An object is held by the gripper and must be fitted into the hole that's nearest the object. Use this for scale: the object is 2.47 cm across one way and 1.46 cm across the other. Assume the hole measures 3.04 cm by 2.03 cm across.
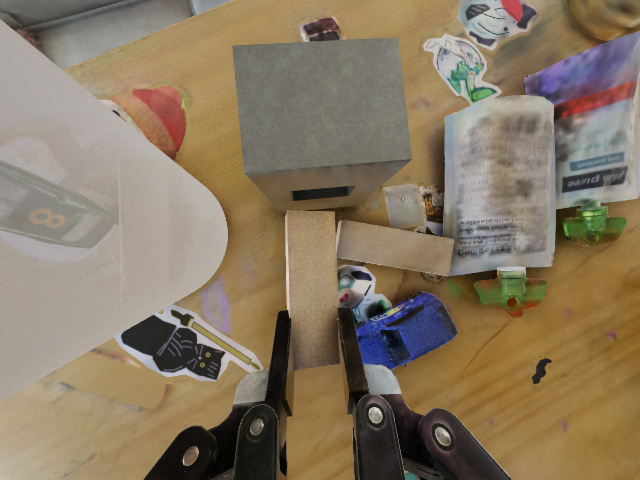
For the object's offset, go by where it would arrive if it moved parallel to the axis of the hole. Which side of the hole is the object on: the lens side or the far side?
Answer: the far side
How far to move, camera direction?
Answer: 7.8 mm toward the camera.
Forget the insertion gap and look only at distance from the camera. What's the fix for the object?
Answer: Move it toward the camera.
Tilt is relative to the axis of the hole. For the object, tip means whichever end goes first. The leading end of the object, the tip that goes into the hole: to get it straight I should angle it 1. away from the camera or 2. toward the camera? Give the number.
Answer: 2
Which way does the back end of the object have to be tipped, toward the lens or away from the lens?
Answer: Away from the lens
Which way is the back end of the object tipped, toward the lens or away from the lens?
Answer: Toward the lens
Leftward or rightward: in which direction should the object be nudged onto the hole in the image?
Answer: Rightward
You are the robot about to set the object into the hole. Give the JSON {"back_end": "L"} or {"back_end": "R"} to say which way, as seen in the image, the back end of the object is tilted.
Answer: {"back_end": "L"}
